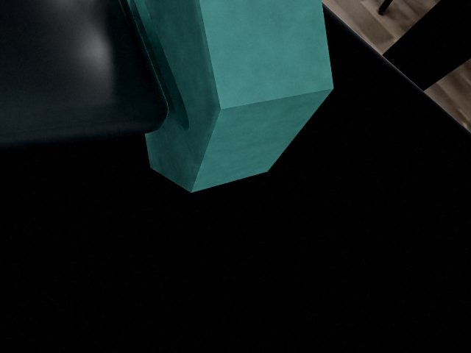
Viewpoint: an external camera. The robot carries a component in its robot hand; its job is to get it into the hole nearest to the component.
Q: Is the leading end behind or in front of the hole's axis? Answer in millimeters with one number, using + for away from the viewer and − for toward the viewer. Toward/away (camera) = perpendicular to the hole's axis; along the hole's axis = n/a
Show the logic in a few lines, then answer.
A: Leading end at (144, 49), hole at (156, 45)
Gap along the axis ≈ 2.5 mm
Pushed straight in, it lands at (151, 48)
Its miss has a component of 5.0 px away from the viewer
Scale that way ≈ 0.66 px/mm
Offset = 5.0 / 0.66 = 7.6 mm
Answer: 7.6
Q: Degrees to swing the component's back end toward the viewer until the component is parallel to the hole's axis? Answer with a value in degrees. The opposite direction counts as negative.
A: -6
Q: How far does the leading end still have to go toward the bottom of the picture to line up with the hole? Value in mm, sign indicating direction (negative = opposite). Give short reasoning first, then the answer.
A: Leading end at (144, 49), hole at (156, 45)
Gap along the axis ≈ 2.5 mm
Pushed straight in, it lands at (151, 48)
Its miss has a component of 1.9 px toward the bottom of the picture
Scale that way ≈ 3.25 px/mm
Offset = 1.9 / 3.25 = 0.6 mm
Answer: -0.6
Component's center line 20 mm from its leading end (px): (81, 49)
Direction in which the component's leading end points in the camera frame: [0.85, -0.20, 0.49]
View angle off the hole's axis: 77 deg
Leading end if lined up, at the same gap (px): (148, 46)
